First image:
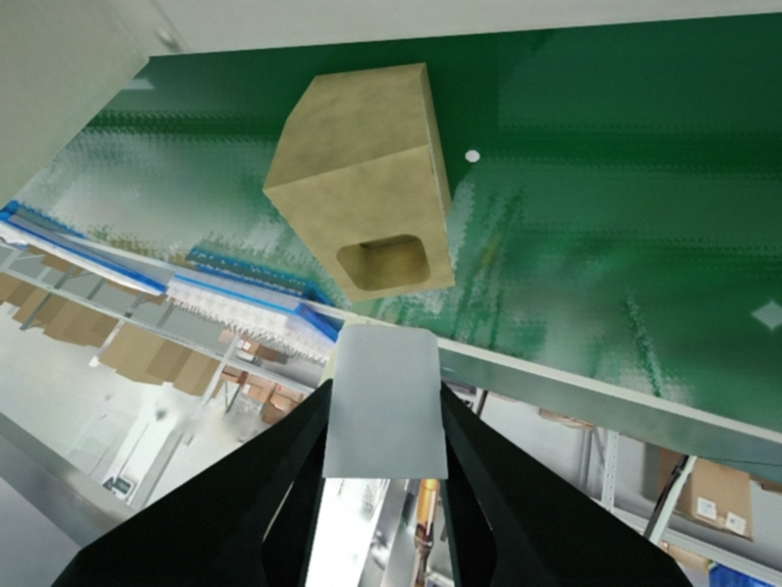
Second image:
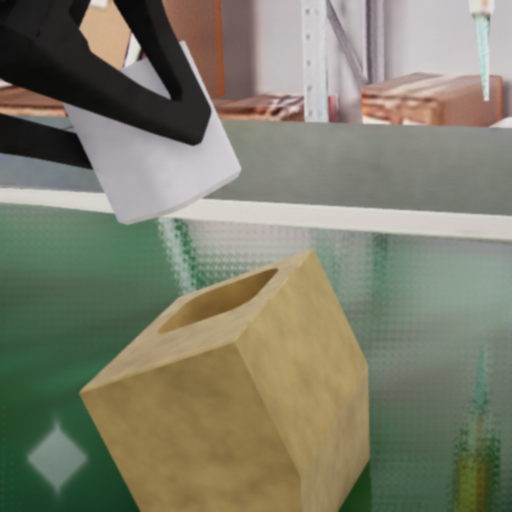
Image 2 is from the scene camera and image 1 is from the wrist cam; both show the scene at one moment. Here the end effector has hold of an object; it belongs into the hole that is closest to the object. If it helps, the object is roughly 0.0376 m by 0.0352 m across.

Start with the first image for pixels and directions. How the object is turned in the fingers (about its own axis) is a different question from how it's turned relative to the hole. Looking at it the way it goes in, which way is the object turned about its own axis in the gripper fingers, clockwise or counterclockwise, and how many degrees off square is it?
8° clockwise

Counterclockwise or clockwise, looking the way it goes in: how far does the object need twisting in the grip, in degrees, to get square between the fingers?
counterclockwise, 8 degrees

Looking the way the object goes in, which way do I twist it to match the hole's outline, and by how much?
Counterclockwise, 25°

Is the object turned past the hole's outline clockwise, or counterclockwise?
clockwise

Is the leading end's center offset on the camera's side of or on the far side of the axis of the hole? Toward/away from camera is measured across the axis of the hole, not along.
far side
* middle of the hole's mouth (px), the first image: [385, 266]
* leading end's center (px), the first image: [385, 342]
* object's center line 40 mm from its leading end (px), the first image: [382, 452]
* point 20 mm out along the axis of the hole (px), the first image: [385, 303]
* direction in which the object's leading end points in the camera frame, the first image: [0.01, -0.85, 0.52]
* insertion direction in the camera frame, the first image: [-0.01, -0.85, 0.53]
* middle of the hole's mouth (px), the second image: [218, 300]
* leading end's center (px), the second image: [181, 200]
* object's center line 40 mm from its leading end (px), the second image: [131, 89]
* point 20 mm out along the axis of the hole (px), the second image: [192, 247]
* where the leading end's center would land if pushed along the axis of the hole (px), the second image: [227, 293]
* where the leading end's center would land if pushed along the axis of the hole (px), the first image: [385, 272]
